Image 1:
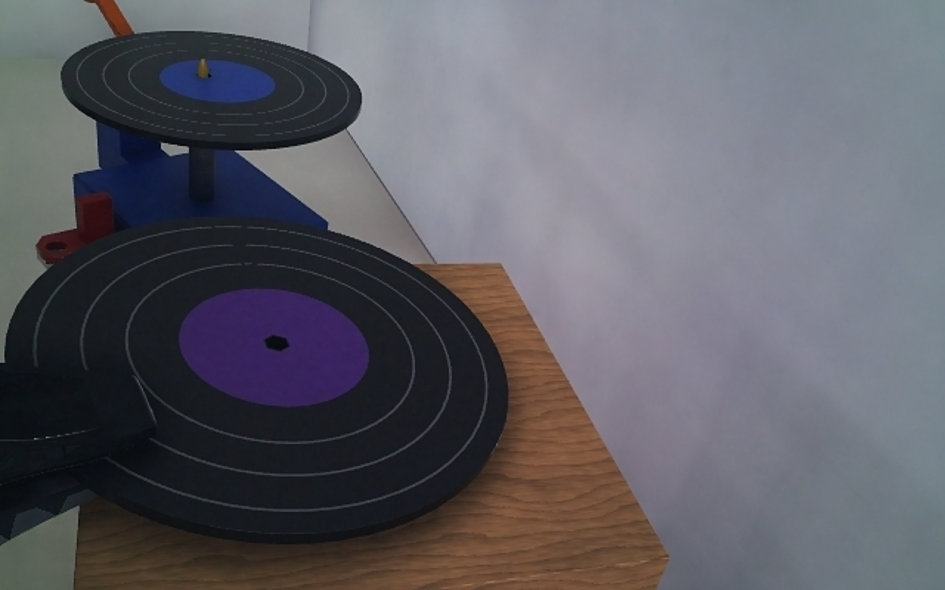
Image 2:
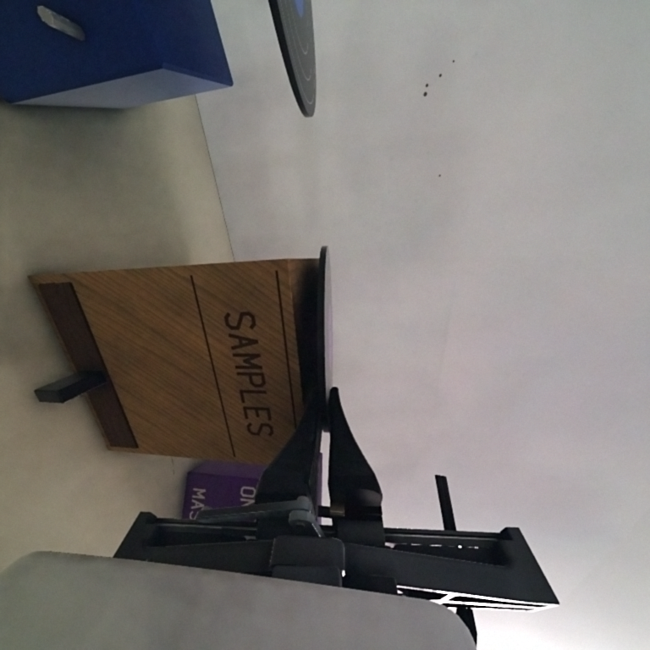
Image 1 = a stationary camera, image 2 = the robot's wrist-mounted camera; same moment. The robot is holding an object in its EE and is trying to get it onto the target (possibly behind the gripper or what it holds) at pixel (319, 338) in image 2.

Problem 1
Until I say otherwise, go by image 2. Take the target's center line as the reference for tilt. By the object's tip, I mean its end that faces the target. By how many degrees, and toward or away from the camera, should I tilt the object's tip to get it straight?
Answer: 5.1 degrees, away from the camera.
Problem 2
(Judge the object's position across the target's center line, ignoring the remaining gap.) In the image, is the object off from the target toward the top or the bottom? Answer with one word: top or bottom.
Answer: top
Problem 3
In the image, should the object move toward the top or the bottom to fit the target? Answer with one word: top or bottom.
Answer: bottom
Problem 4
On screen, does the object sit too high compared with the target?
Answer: Yes
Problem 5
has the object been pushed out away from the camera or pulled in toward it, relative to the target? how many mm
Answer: pulled in toward the camera, 25 mm
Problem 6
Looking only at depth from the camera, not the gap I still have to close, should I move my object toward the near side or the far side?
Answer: Toward the far side.
